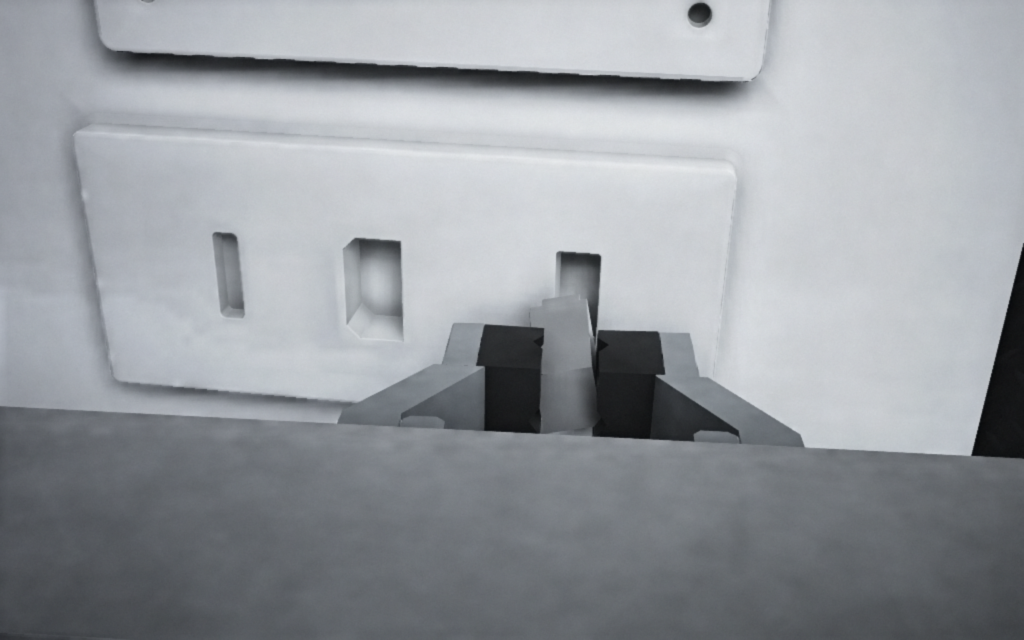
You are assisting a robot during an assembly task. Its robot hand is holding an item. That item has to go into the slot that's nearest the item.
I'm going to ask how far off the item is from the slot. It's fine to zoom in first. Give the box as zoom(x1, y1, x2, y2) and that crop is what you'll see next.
zoom(450, 210, 780, 540)
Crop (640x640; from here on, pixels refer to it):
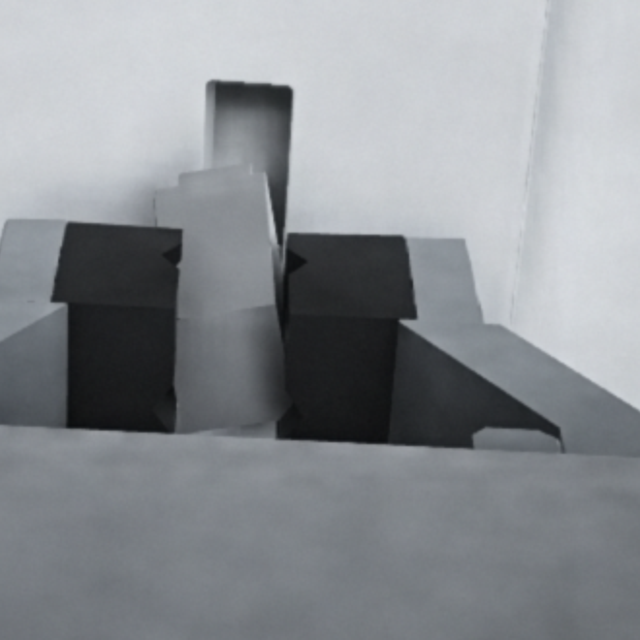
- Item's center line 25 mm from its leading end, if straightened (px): (202, 404)
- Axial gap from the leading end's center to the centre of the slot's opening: 7 mm
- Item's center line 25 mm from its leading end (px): (228, 366)

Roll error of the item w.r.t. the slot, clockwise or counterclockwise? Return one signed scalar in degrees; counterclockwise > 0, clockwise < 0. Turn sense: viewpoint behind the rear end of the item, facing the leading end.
13

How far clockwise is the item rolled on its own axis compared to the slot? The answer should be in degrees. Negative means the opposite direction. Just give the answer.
-13

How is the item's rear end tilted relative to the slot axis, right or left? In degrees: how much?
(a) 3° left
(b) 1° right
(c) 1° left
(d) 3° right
d

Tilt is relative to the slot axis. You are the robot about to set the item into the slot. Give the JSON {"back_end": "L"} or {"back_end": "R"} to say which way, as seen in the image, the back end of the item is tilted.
{"back_end": "R"}

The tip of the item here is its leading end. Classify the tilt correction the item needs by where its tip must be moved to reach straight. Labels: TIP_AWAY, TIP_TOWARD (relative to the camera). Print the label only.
TIP_TOWARD
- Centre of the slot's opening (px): (244, 187)

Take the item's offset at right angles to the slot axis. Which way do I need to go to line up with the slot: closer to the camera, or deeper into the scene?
Closer to the camera.

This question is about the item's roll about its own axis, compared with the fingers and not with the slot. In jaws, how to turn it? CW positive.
+12°

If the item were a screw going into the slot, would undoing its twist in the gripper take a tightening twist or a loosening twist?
It would take a tightening twist of 12 degrees.
